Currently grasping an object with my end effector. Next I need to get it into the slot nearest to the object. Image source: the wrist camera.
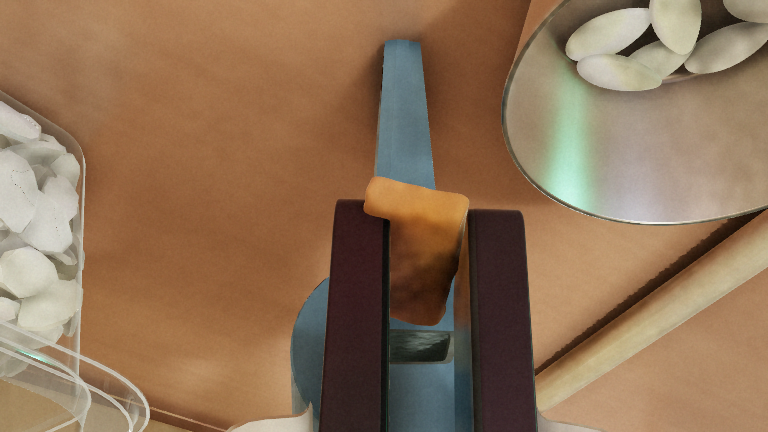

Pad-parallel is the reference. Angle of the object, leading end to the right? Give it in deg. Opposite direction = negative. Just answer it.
-1

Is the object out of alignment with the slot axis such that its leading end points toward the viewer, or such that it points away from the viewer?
Away

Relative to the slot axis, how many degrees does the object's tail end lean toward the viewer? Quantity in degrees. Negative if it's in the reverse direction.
4

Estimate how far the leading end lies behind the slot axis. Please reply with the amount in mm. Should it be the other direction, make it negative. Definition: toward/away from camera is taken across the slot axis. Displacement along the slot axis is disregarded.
-2

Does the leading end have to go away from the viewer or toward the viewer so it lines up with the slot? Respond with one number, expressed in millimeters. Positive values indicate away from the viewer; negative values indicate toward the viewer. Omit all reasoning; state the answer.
2

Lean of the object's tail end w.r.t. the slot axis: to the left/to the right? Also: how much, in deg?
Left, 1°
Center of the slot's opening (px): [409, 347]
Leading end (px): [403, 313]
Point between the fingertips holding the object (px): [421, 247]
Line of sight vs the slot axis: 30°
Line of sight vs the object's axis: 27°
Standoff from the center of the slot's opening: 13 mm
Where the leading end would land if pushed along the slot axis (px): [396, 358]
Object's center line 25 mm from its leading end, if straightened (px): [420, 206]
